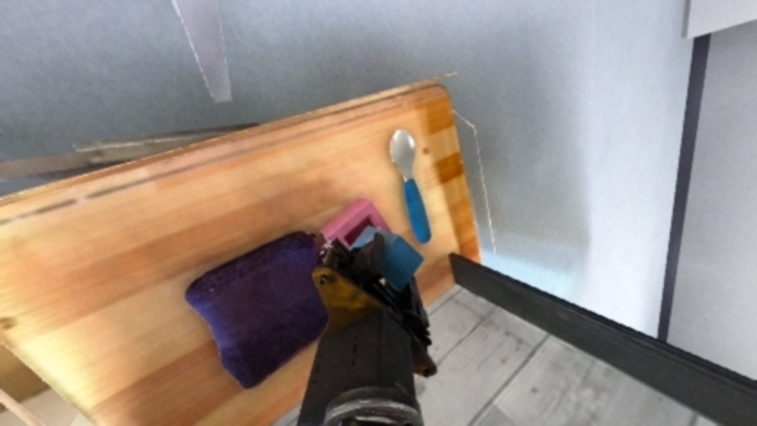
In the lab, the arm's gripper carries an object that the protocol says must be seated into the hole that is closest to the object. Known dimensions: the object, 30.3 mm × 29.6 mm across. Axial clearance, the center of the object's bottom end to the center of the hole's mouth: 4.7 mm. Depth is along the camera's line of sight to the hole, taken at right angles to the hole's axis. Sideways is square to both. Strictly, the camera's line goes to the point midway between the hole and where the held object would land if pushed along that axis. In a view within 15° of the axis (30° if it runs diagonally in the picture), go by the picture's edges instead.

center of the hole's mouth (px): (366, 238)
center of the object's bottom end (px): (369, 247)
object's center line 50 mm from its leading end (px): (393, 260)
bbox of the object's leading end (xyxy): [347, 224, 389, 269]
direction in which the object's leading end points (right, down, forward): [-0.40, -0.07, 0.91]
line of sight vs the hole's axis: 30°
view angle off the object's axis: 25°
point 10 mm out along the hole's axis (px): (371, 240)
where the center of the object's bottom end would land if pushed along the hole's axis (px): (366, 245)
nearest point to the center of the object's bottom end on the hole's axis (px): (368, 239)
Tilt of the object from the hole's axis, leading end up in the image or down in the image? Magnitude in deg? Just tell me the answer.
down, 1°
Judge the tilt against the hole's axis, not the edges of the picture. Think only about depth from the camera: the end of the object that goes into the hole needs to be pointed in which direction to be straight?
Toward the camera
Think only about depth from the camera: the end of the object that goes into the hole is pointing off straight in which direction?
Away from the camera
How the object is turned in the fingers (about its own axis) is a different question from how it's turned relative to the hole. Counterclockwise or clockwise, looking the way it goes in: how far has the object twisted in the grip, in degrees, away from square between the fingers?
counterclockwise, 6 degrees
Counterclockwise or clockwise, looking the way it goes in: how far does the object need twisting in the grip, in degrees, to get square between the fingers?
clockwise, 6 degrees
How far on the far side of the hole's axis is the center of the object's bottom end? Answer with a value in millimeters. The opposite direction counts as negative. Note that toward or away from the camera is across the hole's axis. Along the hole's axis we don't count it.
5
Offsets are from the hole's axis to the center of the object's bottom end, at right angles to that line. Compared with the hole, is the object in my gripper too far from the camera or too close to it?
It's too far from the camera.
